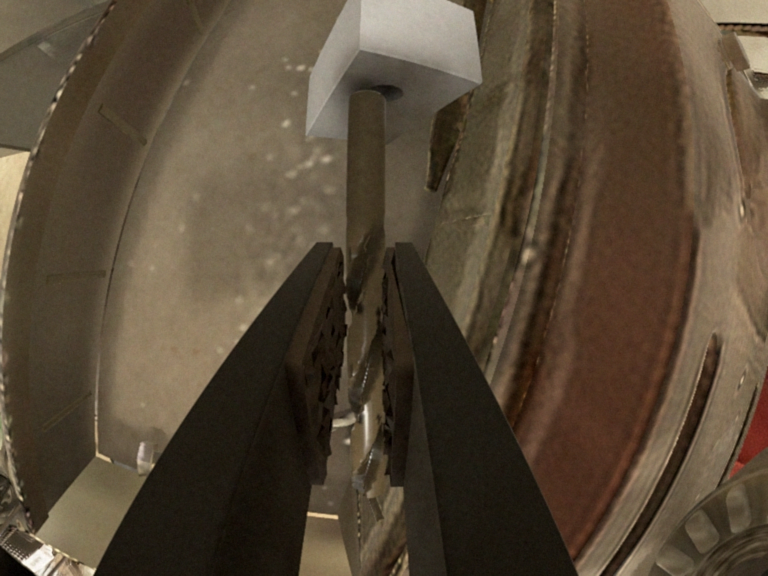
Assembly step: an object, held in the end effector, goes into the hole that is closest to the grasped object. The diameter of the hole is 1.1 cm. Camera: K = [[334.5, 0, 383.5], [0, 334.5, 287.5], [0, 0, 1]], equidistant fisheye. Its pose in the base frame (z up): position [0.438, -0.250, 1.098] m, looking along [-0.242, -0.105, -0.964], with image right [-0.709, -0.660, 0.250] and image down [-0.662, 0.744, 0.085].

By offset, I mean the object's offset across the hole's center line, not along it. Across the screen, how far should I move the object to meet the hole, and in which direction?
4.9 mm to the right
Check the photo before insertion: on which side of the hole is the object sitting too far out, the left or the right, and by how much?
The left, 4.9 mm
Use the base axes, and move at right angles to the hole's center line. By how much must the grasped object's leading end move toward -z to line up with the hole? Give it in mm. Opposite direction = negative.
0.9
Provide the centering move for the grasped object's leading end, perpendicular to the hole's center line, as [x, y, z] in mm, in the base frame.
[-3.9, -3.6, -0.9]
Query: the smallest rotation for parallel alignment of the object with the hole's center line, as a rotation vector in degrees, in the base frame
[-1, -1, 0]
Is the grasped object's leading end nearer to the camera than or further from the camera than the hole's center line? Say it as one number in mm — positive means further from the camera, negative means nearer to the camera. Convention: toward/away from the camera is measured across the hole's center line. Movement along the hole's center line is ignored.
-2.1
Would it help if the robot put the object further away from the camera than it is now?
Yes
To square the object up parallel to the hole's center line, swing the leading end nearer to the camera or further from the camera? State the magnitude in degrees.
Nearer, 1 degree
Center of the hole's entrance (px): (384, 93)
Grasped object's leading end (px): (366, 97)
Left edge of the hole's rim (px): (365, 93)
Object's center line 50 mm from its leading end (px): (365, 274)
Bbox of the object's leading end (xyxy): [348, 88, 385, 105]
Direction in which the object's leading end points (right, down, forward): [0.00, -1.00, -0.07]
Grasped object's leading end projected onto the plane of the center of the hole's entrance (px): (367, 90)
